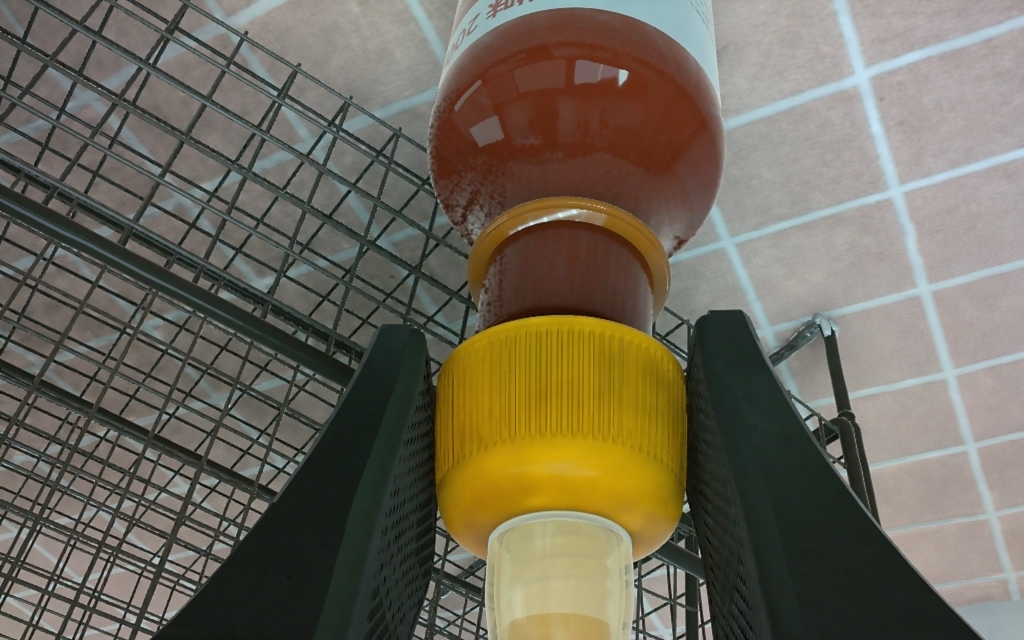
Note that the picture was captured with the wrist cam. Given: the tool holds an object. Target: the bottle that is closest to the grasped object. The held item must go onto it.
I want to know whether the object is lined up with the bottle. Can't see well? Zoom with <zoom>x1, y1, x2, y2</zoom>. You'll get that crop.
<zoom>260, 130, 770, 640</zoom>
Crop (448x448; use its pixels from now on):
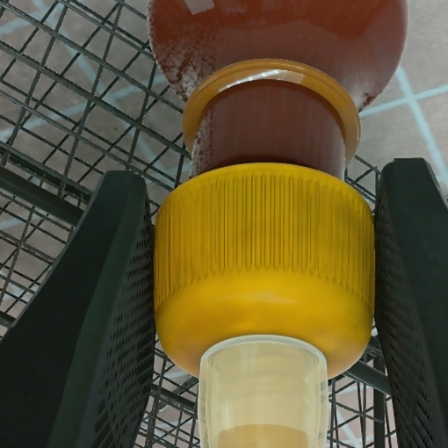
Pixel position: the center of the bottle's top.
(263, 211)
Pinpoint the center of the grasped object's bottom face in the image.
(264, 226)
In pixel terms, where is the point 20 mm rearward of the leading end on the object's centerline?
(264, 349)
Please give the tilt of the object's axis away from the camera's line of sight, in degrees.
56.6
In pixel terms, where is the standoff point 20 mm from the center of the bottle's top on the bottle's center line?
(255, 316)
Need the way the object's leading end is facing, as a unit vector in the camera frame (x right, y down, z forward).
[0.02, -0.80, 0.60]
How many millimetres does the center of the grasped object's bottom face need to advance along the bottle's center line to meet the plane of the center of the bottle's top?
5.0 mm
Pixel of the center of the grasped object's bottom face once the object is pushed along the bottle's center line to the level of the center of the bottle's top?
(266, 202)
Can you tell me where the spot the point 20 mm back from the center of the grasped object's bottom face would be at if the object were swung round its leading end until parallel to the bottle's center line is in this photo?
(255, 337)
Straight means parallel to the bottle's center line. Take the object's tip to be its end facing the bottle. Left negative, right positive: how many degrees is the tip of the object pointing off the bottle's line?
-3.9°
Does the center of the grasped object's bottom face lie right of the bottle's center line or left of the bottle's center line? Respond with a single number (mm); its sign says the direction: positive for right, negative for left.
+0.3
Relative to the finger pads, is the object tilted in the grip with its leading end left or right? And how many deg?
0.4 deg left
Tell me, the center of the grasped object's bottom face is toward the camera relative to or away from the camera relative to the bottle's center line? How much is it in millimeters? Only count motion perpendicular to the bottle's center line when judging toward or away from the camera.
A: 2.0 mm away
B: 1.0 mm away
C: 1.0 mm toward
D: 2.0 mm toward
D
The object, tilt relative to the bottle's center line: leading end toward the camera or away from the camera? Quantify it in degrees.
8.6 deg toward
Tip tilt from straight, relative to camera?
8.6° toward the camera.
